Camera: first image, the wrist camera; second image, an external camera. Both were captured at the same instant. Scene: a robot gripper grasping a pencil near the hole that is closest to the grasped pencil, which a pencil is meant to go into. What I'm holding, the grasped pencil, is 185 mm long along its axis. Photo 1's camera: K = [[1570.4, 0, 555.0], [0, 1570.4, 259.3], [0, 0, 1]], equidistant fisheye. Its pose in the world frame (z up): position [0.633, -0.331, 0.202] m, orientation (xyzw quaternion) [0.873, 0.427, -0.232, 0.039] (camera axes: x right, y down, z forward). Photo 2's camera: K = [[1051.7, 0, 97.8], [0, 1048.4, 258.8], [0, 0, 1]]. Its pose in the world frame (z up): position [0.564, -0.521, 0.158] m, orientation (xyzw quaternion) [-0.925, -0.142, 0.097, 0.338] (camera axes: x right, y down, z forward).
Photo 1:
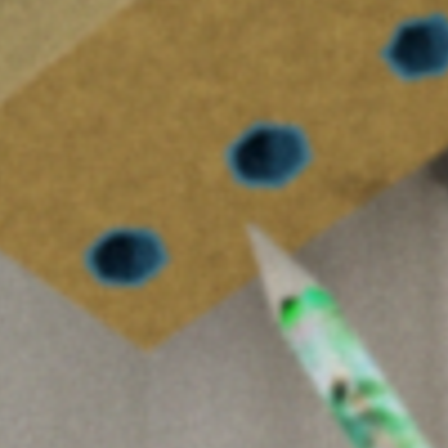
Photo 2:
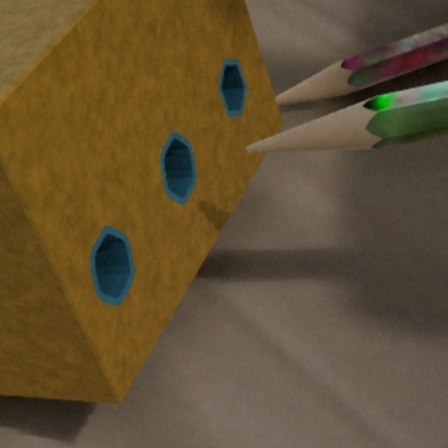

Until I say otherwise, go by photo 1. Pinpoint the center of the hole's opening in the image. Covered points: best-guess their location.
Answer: (268, 155)
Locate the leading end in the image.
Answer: (251, 226)
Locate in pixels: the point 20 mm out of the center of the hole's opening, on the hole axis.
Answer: (296, 261)
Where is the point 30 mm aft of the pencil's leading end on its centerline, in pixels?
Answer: (343, 373)
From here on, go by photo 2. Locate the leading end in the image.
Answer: (247, 149)
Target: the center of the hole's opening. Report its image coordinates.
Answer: (178, 168)
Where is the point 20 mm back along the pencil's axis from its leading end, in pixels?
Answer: (382, 122)
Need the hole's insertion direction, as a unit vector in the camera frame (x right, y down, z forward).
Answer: [-0.83, 0.01, 0.56]
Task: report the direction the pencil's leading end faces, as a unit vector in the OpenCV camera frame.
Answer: [-0.91, 0.16, 0.39]
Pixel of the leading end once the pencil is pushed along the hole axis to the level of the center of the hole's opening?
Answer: (163, 156)
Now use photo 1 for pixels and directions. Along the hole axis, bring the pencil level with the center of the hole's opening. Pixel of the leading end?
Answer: (233, 150)
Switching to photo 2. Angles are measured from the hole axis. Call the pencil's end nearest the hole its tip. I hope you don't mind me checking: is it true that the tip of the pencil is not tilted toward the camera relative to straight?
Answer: No
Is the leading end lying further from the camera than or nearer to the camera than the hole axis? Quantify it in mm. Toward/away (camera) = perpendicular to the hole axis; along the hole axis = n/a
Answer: Nearer, 4.5 mm
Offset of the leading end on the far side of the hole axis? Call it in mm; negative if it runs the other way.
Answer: -4.5
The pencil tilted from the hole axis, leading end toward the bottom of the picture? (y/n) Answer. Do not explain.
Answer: Yes
